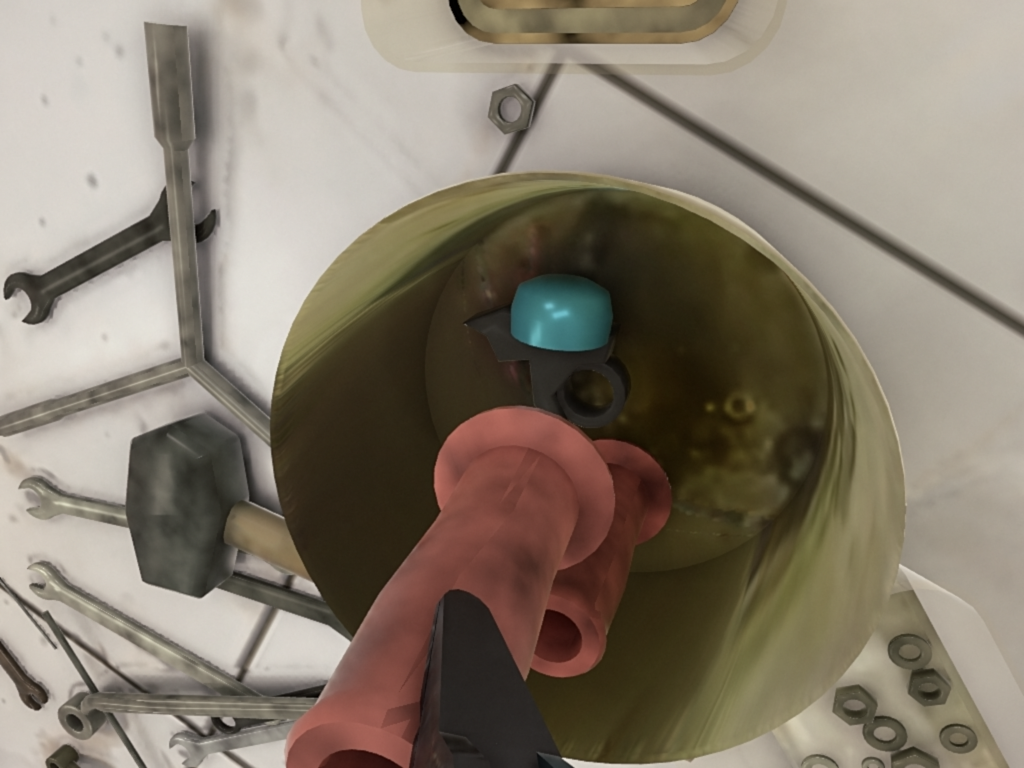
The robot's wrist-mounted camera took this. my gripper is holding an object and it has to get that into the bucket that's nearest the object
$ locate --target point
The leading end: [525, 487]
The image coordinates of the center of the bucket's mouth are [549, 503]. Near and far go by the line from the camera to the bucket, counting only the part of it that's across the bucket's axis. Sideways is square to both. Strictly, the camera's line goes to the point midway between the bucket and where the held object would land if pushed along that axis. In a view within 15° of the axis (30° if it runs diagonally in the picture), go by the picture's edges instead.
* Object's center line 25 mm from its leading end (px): [495, 546]
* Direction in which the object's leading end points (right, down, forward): [0.26, -0.37, 0.89]
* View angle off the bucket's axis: 32.0°
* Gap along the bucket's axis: 13.7 mm
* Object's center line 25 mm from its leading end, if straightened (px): [489, 541]

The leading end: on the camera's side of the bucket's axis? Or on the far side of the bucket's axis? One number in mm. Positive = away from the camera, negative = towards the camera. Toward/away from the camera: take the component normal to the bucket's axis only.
-8.7

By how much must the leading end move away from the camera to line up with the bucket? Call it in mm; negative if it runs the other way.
8.7

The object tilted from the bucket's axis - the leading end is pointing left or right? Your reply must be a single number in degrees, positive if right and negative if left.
-3.7
